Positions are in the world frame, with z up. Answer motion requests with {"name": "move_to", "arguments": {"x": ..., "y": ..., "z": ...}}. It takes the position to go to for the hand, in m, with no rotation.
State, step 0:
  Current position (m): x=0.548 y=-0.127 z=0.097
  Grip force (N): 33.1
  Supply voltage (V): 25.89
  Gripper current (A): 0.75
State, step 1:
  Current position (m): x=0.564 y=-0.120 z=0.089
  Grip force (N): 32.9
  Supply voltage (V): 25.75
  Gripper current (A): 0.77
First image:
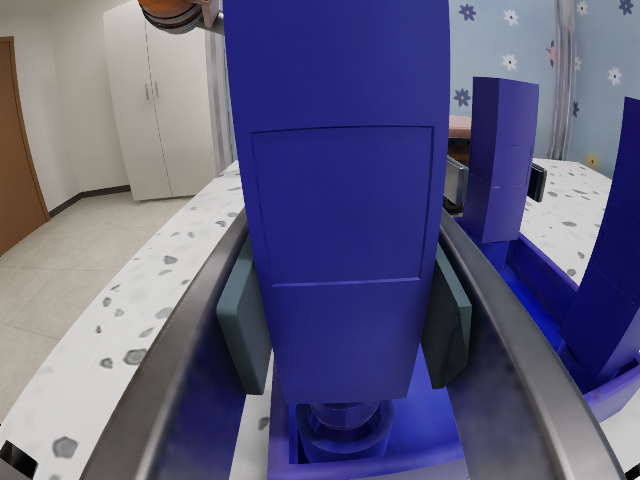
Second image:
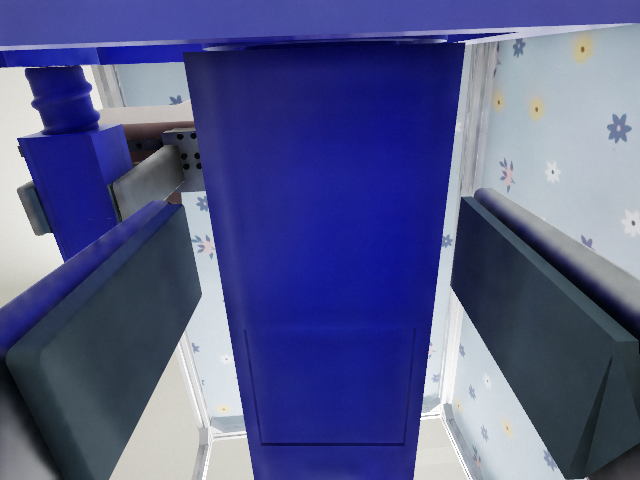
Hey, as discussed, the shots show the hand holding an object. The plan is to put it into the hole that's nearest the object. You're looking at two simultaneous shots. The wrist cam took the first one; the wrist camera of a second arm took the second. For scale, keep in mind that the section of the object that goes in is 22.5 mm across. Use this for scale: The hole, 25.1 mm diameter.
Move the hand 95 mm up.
{"name": "move_to", "arguments": {"x": 0.564, "y": -0.120, "z": 0.184}}
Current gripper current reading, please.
0.77 A
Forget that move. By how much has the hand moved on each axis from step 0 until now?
x=0.016 y=0.007 z=-0.008
